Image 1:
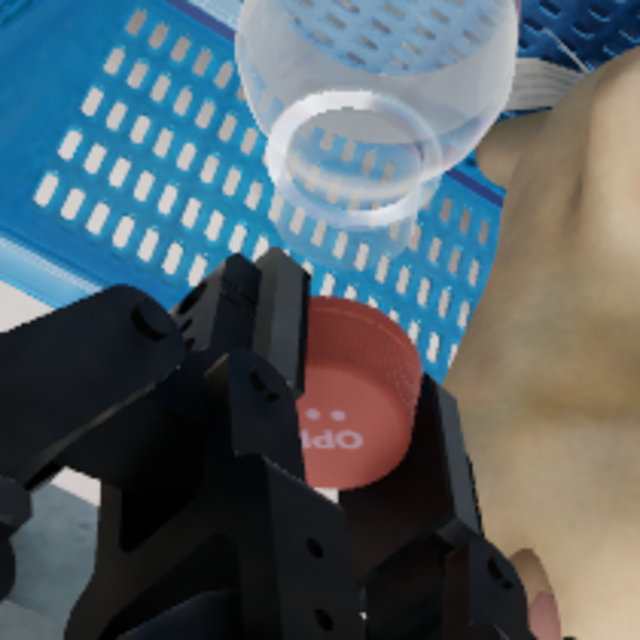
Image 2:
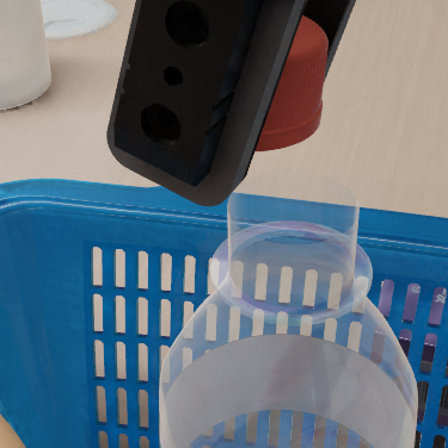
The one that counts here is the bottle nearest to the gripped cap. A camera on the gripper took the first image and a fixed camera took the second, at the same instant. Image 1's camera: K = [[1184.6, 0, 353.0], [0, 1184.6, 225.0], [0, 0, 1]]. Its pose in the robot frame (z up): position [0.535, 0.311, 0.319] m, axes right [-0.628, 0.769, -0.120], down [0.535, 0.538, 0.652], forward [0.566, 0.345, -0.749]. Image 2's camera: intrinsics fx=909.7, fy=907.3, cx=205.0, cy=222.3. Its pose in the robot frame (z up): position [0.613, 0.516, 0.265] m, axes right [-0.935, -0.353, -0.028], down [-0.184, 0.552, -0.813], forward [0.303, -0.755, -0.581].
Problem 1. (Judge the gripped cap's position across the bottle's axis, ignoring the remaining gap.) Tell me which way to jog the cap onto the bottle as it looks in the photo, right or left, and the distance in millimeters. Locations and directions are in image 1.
Left, 3.0 millimeters
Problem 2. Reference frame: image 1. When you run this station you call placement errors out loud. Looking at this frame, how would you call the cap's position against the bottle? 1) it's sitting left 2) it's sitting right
2
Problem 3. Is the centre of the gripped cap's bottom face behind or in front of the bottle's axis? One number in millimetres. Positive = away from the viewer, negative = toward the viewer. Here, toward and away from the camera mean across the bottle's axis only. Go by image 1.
11.5
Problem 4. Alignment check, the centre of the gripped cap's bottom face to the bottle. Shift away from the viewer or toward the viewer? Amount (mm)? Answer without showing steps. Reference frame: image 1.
Toward, 11.5 mm
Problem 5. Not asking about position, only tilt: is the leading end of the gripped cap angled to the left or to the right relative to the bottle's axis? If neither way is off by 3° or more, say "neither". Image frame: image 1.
neither
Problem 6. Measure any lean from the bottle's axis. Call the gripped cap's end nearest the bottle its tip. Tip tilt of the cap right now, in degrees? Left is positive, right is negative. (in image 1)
-2°
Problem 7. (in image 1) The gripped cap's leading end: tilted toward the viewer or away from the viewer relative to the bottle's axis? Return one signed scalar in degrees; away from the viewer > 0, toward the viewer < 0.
5
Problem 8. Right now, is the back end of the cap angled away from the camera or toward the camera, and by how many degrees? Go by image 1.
Toward the camera, 5 degrees
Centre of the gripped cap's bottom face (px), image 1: (333, 364)
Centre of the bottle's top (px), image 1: (353, 164)
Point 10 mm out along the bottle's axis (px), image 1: (346, 199)
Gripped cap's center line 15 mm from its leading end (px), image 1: (318, 430)
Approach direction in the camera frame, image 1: [0.12, -0.65, 0.75]
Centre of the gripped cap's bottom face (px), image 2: (235, 112)
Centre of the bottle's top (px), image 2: (290, 266)
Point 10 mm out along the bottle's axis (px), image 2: (292, 225)
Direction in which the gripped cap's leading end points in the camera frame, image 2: [-0.05, 0.84, 0.54]
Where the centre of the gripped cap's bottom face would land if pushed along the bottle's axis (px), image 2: (237, 283)
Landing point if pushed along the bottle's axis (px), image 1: (360, 215)
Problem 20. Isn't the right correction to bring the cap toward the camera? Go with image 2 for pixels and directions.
No
